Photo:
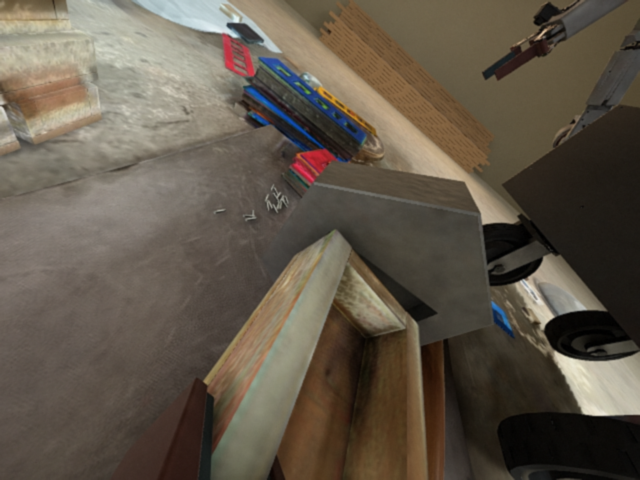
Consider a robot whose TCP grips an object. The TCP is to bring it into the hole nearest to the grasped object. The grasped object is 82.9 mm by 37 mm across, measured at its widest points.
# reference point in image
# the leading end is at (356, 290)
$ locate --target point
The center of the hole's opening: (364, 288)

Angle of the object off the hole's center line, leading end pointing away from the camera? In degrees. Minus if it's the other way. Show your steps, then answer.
If it were straight, the object would be seen about 50° from end-on
It's seen about 45° from end-on
Its tail end leans 50 - 45 = 5° towards the camera, so its leading end points away from the camera
Final answer: 5
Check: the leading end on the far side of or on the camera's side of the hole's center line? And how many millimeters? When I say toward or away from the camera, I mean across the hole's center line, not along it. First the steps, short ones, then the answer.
Leading end at (356, 290), hole at (364, 288)
Gap along the axis ≈ 7.2 mm
Pushed straight in, it lands at (358, 282)
Its miss has a component of 4.3 px towards the camera
Scale that way ≈ 1.02 px/mm
Offset = 4.3 / 1.02 = 4.2 mm
Final answer: 4.2 mm to the camera's side
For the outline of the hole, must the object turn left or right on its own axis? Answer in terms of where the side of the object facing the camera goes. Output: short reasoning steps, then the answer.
Across its leading end, its midline runs from (313, 242) to (393, 332)
Matched to the hole, that would run from (305, 249) to (404, 328)
So it's rolled about 12° right
Final answer: Left
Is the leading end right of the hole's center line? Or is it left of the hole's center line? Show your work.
Leading end at (356, 290), hole at (364, 288)
Gap along the axis ≈ 7.2 mm
Pushed straight in, it lands at (358, 282)
Its miss has a component of 7.0 px left
Scale that way ≈ 1.55 px/mm
Offset = 7.0 / 1.55 = 4.5 mm
Final answer: Left
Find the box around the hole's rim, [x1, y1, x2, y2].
[297, 230, 438, 332]
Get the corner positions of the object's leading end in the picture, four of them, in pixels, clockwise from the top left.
(294, 255), (336, 227), (420, 326), (371, 337)
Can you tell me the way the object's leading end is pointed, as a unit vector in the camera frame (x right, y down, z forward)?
[0.32, -0.51, 0.80]
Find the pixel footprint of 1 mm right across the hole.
1.5
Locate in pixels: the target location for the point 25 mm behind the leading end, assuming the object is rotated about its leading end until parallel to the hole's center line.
(348, 324)
